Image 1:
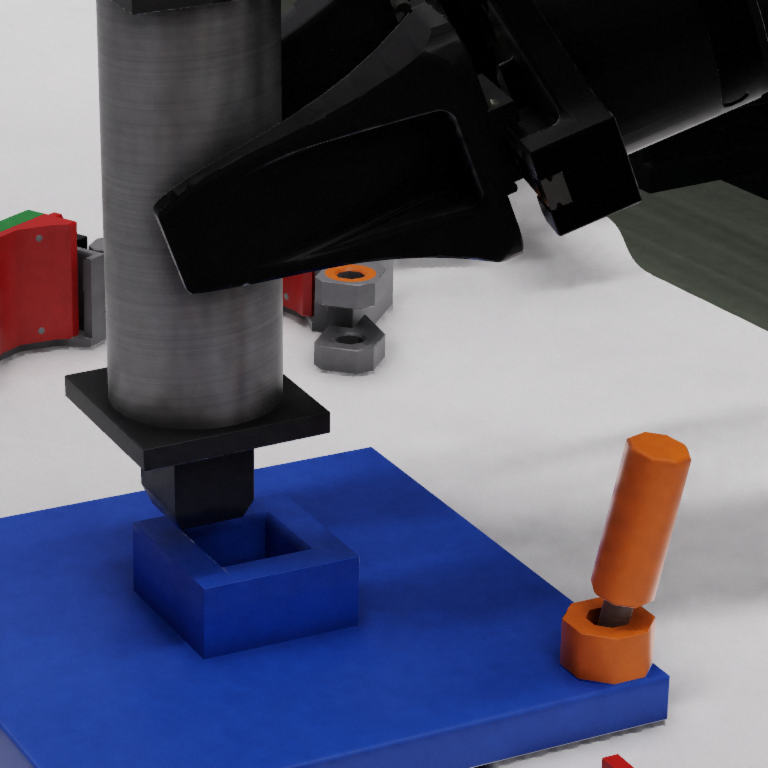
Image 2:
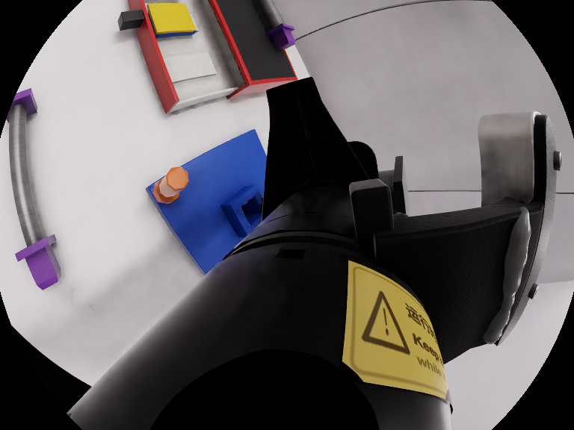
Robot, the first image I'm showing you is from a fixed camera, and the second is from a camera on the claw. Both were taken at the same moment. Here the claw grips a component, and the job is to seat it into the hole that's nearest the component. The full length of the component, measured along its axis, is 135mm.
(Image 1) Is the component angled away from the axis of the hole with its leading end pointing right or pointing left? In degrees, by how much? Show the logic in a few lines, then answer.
Leading end at [197, 510]
50 mm back along its center line: [194, 312]
If it were straight, that would be at [197, 310]
The difference has a component of 3.2 px left
At about 4.42 px/mm, that's 3.2 / 4.42 = 0.7 mm
Its rear end leans asin(0.7 / 50) = 1° that way, so its leading end points right
Answer: 1° right

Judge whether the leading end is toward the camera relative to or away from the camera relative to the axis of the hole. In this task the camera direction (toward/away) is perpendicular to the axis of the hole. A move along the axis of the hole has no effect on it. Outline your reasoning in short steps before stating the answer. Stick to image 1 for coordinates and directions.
Image 1: leading end at [197, 510], hole at [245, 538]
Image 2: leading end at [265, 208], hole at [252, 210]
Let g be the gap along the axis, d the offset away from image 1's camera, and s the offset to the right in image 1
s ≈ -11.0 mm
In image 1 it looks 6.5 mm out along the axis: 0.91 g + 0.42 d = 6.5
In image 2 it looks -2.2 mm across the axis (down is positive): 0.99 d + 0.12 s = -2.2
Solving: g = 7.6 mm, d = -0.9 mm
Answer: Toward

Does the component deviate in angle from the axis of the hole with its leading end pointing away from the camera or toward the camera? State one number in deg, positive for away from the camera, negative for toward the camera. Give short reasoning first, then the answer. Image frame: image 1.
If it were straight, the component would be seen about 65° from end-on
It's seen about 64° from end-on
Its rear end leans 65 - 64 = 1° toward the camera, so its leading end points away from the camera
Answer: 1

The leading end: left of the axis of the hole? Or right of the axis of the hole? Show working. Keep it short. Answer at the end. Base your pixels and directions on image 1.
Leading end at [197, 510], hole at [245, 538]
Gap along the axis ≈ 7.6 mm
Pushed straight in, it lands at [197, 540]
Its miss has a component of 47.2 px left
Scale that way ≈ 4.27 px/mm
Offset = 47.2 / 4.27 = 11.1 mm
Answer: Left
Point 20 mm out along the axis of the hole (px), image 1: [245, 460]
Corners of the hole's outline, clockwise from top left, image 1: [181, 529], [266, 511], [309, 548], [222, 566]
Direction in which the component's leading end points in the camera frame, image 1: [-0.01, 0.92, 0.40]
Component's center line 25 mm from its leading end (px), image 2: [284, 206]
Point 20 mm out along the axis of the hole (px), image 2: [266, 210]
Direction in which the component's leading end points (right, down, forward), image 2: [-0.79, 0.04, 0.61]
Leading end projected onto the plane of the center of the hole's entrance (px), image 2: [260, 208]
